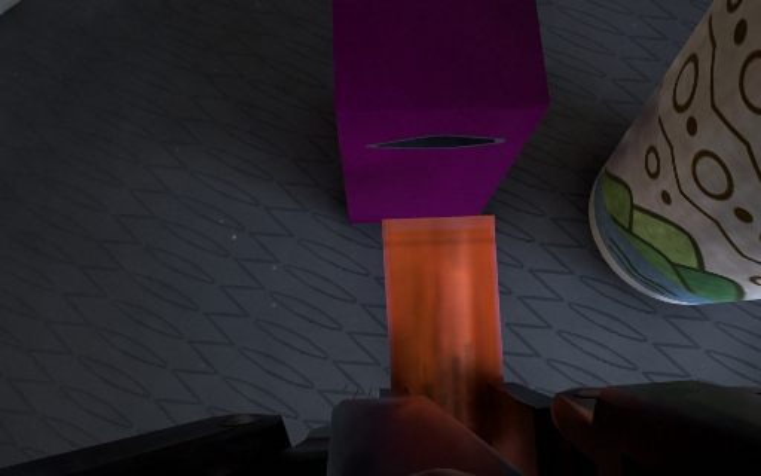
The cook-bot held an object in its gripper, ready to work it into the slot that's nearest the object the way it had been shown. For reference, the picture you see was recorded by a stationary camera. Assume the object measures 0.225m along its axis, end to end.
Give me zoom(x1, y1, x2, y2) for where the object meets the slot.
zoom(220, 80, 600, 460)
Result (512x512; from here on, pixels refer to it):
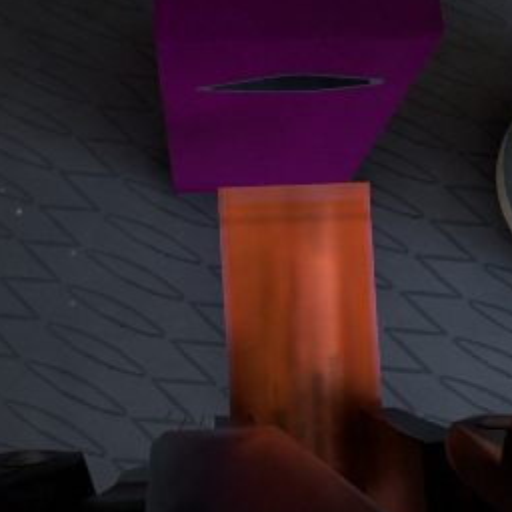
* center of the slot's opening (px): [289, 83]
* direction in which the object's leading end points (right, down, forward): [-0.05, -1.00, 0.06]
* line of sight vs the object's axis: 85°
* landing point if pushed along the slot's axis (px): [286, 94]

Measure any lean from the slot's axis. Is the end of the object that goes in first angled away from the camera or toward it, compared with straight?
toward

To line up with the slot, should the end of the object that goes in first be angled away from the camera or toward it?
away

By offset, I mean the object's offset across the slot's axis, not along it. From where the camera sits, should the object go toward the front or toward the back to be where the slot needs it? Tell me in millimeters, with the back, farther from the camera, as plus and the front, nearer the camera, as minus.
-5 mm

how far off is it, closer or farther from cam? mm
farther, 5 mm
